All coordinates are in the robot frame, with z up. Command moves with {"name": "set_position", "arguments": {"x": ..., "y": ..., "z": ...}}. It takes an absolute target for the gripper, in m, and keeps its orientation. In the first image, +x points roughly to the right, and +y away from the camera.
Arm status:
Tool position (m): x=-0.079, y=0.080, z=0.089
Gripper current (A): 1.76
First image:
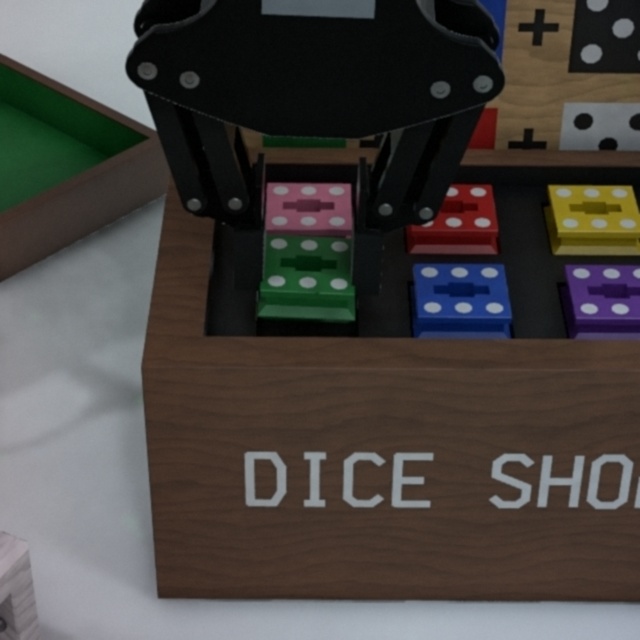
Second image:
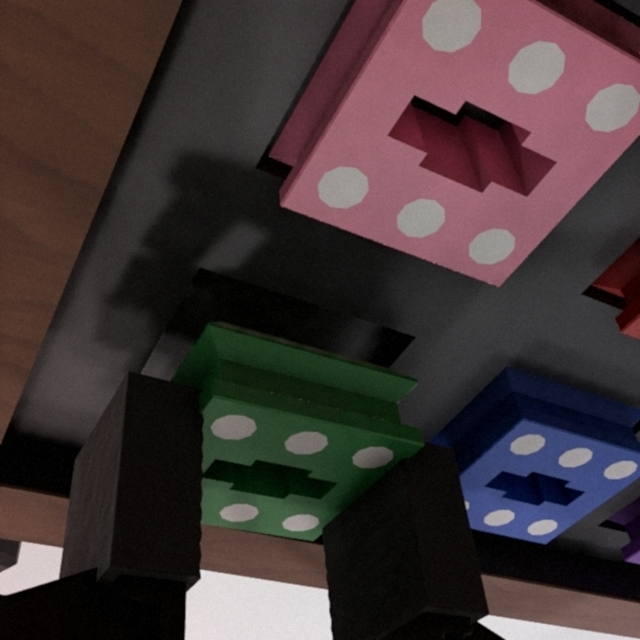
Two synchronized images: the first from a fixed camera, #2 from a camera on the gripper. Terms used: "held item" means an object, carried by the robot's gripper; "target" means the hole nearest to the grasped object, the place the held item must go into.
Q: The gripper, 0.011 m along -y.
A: {"name": "set_position", "arguments": {"x": -0.079, "y": 0.069, "z": 0.089}}

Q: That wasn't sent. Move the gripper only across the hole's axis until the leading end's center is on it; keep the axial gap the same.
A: {"name": "set_position", "arguments": {"x": -0.079, "y": 0.079, "z": 0.089}}
